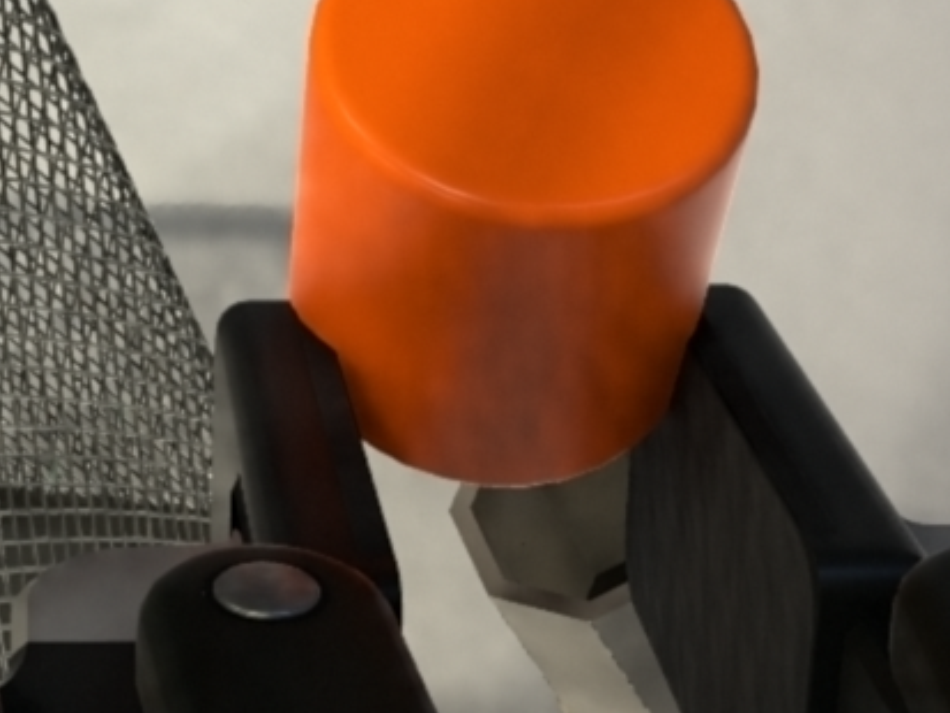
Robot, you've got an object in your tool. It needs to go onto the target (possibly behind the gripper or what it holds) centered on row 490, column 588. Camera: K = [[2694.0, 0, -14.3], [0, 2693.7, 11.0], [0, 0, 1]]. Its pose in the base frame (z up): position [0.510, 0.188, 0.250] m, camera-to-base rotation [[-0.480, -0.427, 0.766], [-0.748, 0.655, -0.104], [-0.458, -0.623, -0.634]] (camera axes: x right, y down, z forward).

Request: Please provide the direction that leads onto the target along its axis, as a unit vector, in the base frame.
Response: [0.00, 0.00, -1.00]
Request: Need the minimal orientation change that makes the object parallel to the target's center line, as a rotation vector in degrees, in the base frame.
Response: [-20, 15, 0]
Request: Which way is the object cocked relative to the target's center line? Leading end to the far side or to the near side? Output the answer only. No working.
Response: far side
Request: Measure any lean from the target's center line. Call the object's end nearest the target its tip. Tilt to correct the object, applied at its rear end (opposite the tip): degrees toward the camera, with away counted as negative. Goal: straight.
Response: -10°
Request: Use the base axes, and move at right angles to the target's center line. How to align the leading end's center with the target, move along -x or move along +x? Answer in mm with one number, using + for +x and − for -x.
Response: 0.0
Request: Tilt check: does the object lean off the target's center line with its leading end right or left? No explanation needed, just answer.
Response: left
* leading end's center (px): [484, 325]
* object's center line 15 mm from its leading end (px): [511, 173]
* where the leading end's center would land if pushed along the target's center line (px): [587, 491]
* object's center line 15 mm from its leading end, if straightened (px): [397, 184]
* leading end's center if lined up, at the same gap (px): [485, 324]
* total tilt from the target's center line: 25°
